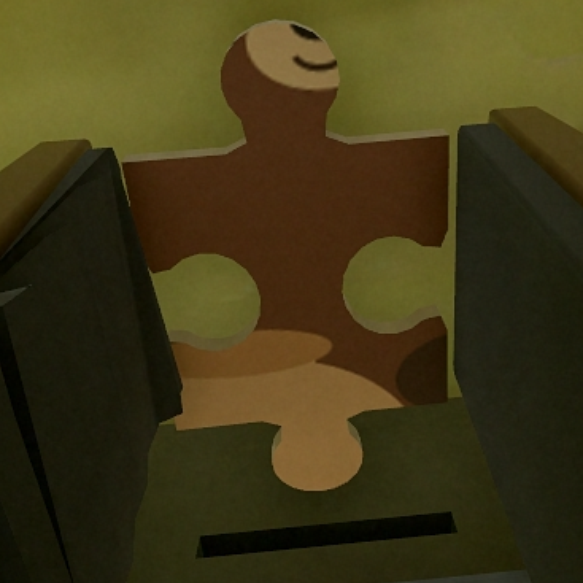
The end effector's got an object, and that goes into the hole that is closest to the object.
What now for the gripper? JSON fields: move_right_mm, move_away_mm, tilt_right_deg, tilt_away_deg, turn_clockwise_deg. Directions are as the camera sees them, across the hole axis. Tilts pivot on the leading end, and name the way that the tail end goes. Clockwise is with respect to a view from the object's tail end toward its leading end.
{"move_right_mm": 0.2, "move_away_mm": -0.3, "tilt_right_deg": 0, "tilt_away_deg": 6, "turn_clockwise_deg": 1}
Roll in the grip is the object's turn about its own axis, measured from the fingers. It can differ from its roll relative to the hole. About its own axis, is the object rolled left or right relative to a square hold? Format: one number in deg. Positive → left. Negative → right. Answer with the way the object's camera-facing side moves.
-1.3
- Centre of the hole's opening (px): (326,534)
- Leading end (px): (320,483)
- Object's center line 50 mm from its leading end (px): (274,21)
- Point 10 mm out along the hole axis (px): (319,463)
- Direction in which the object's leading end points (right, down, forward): [0.06, 0.88, 0.46]
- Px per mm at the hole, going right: 8.5
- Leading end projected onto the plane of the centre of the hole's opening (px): (325,532)
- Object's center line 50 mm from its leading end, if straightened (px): (273,18)
